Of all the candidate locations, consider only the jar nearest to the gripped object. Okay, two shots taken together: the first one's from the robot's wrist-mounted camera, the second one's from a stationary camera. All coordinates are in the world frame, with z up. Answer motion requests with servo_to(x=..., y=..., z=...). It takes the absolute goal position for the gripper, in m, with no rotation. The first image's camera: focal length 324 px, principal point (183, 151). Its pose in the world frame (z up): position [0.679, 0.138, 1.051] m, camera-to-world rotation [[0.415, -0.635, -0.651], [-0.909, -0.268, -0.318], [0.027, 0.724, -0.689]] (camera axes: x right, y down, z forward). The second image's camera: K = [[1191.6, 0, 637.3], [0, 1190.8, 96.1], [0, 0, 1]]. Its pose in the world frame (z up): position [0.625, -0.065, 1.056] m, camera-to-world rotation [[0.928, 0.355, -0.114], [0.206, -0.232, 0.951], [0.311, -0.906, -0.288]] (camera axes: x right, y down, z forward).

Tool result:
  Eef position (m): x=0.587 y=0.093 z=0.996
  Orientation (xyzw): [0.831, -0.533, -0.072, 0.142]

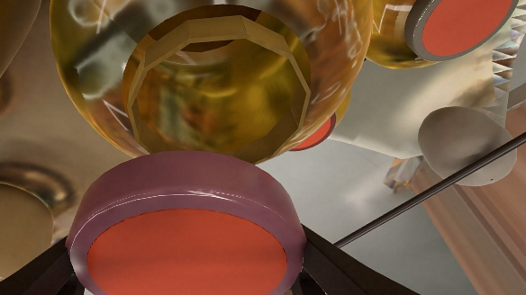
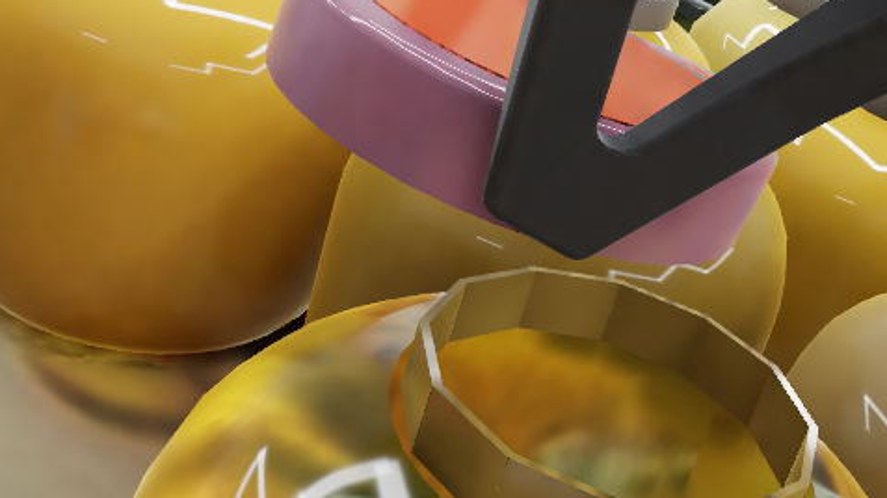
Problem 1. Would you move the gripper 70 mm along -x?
servo_to(x=0.517, y=0.093, z=0.996)

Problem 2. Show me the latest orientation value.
[0.831, -0.533, -0.072, 0.142]
